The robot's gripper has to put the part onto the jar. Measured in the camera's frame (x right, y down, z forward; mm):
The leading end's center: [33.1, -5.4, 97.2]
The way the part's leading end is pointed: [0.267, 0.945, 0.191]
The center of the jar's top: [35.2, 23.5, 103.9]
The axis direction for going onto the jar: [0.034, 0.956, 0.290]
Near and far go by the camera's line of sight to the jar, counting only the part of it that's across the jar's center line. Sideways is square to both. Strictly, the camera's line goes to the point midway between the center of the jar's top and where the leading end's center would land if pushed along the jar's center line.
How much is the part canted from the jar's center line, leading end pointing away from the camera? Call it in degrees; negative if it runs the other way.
0
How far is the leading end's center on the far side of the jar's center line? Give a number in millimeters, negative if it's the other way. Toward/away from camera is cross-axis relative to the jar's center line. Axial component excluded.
1.5
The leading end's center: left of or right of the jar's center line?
left
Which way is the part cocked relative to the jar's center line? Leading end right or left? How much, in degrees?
15° right
